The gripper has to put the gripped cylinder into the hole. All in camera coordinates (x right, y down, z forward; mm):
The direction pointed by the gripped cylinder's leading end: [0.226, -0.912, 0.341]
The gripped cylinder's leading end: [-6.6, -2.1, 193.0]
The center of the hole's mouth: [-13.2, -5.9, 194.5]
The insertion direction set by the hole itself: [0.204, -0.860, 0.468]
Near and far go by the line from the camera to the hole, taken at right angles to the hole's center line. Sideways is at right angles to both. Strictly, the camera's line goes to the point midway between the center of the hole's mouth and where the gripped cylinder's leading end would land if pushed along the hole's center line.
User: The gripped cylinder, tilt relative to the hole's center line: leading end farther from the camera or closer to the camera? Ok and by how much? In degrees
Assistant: 8.0° closer
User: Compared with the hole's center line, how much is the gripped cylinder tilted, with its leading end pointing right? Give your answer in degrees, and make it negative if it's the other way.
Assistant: 0.0
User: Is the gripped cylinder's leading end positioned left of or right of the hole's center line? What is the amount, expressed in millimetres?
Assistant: 7 mm right
